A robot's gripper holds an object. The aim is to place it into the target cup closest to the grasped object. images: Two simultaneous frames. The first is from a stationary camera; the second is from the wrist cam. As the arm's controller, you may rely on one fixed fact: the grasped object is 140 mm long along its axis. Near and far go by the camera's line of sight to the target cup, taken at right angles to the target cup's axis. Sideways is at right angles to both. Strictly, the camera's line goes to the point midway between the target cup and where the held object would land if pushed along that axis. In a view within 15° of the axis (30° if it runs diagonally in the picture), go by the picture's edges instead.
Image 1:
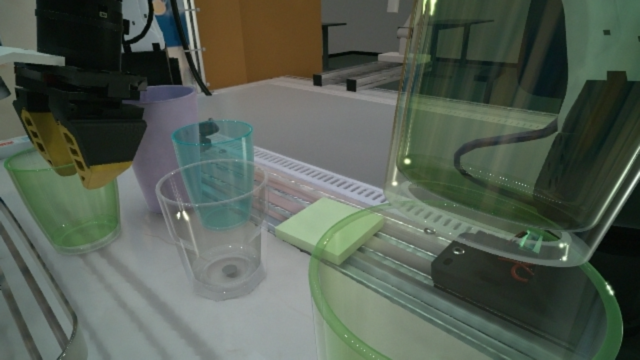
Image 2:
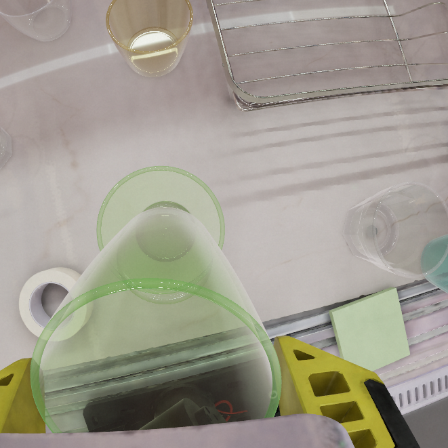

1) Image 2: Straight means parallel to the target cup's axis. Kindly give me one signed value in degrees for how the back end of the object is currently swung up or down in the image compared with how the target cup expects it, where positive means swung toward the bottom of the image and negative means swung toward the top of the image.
+17°
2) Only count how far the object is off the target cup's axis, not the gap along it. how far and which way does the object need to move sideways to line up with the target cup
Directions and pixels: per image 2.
3 mm left
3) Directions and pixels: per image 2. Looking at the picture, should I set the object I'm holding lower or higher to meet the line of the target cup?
higher
